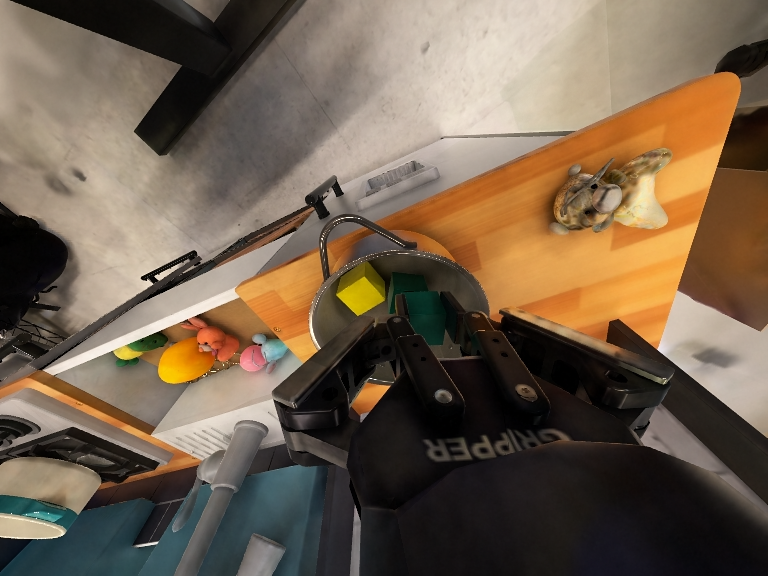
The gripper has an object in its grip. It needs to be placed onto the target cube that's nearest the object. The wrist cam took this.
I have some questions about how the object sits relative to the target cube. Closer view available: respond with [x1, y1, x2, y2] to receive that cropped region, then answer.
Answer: [340, 250, 440, 350]
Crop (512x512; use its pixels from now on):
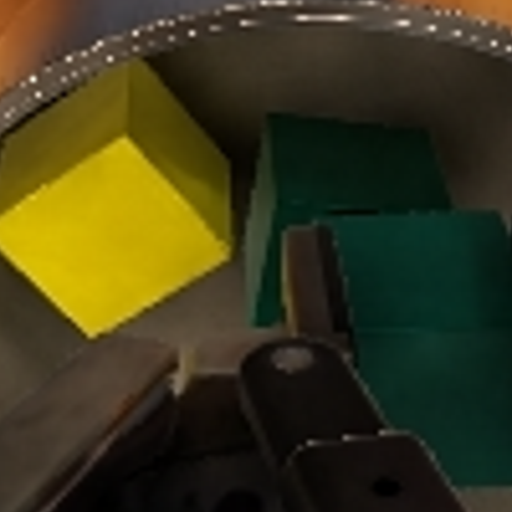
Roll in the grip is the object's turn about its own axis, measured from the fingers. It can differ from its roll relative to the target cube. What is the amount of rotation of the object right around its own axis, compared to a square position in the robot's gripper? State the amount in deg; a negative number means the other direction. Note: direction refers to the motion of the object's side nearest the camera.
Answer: 1
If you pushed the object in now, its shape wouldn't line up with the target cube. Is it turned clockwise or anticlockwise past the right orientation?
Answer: It's turned anticlockwise past it.
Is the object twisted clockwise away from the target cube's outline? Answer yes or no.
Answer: No
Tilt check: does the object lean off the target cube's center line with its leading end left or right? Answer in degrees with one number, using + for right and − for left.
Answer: -2
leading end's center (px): (398, 290)
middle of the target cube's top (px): (350, 285)
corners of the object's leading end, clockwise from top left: (308, 214), (500, 208), (481, 359), (304, 366)
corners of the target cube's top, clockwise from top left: (275, 200), (461, 220), (418, 361), (247, 345)
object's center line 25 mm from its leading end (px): (428, 394)
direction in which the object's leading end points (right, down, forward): [-0.04, -0.51, 0.86]
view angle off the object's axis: 37°
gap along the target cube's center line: 4.4 mm
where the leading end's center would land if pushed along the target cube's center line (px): (394, 273)
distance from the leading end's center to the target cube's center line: 7.3 mm
